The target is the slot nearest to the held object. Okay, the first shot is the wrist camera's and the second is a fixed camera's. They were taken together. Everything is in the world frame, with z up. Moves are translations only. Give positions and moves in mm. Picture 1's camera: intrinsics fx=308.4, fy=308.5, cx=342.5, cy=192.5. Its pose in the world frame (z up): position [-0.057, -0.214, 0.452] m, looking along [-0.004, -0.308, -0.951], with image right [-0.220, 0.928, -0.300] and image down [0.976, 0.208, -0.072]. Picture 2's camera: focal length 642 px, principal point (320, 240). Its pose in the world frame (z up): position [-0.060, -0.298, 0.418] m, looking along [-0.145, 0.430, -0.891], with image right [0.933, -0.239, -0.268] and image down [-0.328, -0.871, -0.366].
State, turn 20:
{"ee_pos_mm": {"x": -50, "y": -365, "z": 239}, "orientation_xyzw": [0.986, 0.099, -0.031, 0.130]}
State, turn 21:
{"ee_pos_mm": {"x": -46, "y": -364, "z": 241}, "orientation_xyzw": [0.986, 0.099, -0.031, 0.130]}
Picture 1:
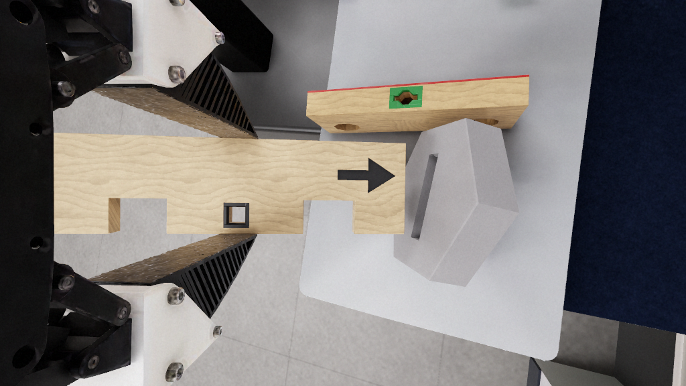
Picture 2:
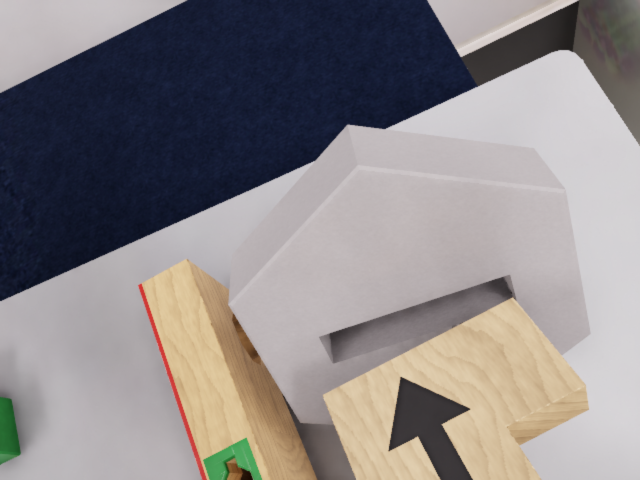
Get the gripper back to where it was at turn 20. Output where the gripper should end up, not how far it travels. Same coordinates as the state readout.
{"x": -50, "y": -365, "z": 239}
